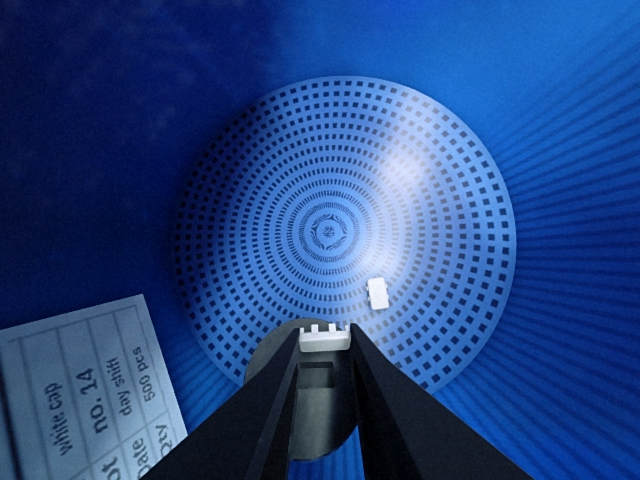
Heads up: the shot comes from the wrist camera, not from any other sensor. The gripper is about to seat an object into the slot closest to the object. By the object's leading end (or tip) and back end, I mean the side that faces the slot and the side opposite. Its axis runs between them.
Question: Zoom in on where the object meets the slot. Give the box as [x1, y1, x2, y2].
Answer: [240, 270, 420, 450]
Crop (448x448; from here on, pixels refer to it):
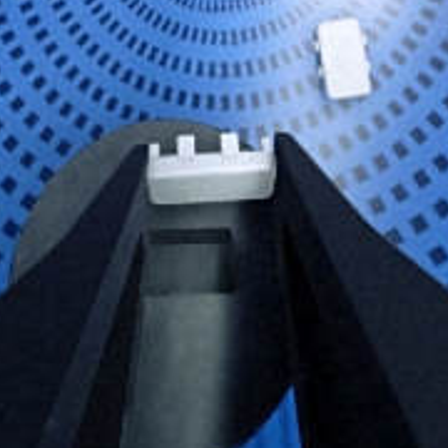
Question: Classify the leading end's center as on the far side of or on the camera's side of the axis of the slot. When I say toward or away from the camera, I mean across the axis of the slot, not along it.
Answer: Far side
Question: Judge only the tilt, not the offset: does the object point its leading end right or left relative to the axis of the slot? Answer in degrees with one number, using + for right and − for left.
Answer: 0
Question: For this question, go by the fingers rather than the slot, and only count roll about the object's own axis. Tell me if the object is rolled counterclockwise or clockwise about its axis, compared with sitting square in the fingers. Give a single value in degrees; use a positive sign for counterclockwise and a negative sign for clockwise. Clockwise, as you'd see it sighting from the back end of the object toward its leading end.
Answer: 4
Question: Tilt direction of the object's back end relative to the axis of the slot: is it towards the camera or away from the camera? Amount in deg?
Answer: Away, 1°
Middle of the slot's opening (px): (162, 261)
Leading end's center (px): (210, 186)
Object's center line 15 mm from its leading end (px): (211, 152)
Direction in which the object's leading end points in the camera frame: [0.01, 0.73, 0.68]
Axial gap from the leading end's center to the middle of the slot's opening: 2.7 mm
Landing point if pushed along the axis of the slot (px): (210, 192)
